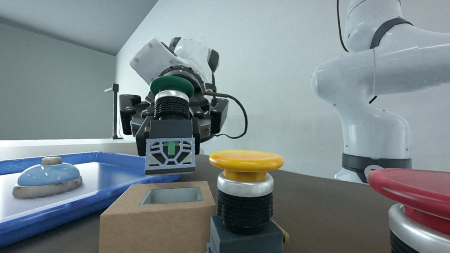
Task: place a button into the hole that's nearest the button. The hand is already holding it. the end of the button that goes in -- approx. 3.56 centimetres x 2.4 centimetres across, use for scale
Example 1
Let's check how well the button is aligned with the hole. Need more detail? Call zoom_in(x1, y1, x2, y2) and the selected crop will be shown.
zoom_in(10, 13, 250, 253)
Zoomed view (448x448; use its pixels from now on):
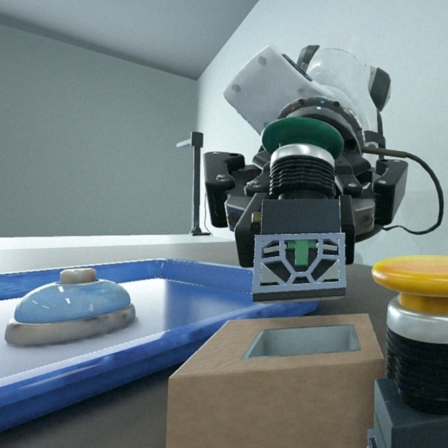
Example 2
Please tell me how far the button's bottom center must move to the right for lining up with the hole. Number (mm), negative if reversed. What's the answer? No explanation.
2
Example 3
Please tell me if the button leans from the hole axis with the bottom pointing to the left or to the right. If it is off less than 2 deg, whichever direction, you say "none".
none
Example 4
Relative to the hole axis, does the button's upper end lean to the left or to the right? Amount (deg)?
1 deg left
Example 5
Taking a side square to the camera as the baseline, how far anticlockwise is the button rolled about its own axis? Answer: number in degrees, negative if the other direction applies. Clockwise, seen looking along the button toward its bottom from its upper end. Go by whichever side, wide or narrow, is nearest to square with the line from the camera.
-4
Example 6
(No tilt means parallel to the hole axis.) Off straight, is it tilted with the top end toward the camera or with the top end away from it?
Top away
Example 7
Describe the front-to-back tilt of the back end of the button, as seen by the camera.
Leaning away from the camera
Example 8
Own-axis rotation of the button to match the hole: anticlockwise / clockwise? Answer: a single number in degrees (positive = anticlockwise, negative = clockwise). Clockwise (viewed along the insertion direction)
-1
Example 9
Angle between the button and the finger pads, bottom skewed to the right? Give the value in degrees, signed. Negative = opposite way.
1
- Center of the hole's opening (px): (306, 339)
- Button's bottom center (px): (302, 300)
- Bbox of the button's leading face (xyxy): [251, 295, 346, 304]
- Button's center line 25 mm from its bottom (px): (303, 242)
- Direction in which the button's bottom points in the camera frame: [0.08, 0.94, -0.32]
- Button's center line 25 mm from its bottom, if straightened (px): (304, 241)
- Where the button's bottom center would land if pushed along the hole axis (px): (301, 339)
